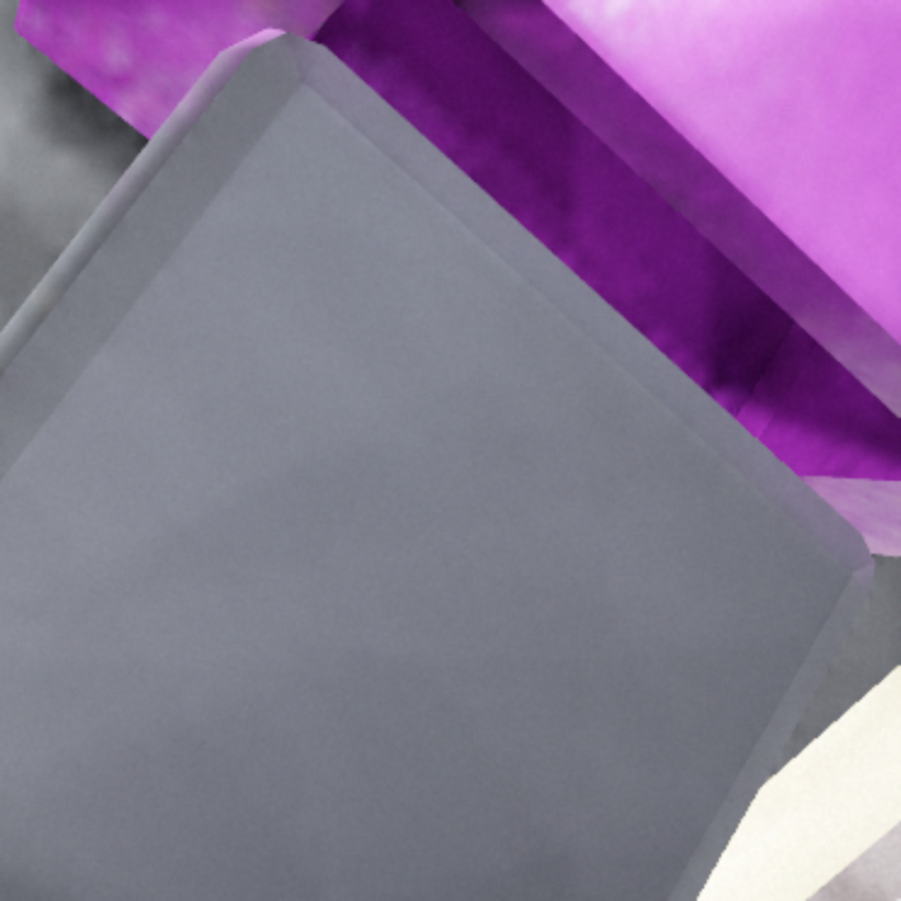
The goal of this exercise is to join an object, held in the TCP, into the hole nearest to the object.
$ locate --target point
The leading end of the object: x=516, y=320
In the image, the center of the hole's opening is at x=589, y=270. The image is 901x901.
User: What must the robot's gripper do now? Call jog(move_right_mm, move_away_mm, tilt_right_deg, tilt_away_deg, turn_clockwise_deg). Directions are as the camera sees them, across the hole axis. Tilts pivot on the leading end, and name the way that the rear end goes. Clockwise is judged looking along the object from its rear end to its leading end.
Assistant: jog(3.0, 7.8, 0, 3, 0)
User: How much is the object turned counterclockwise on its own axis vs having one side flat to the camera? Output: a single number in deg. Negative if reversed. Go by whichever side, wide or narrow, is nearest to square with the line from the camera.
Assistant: -21
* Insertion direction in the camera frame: [0.56, -0.82, 0.14]
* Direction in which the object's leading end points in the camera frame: [0.56, -0.80, 0.19]
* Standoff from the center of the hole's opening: 10.6 mm
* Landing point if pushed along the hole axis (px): x=582, y=220
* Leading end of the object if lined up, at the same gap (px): x=528, y=363
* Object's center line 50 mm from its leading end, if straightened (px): x=175, y=831
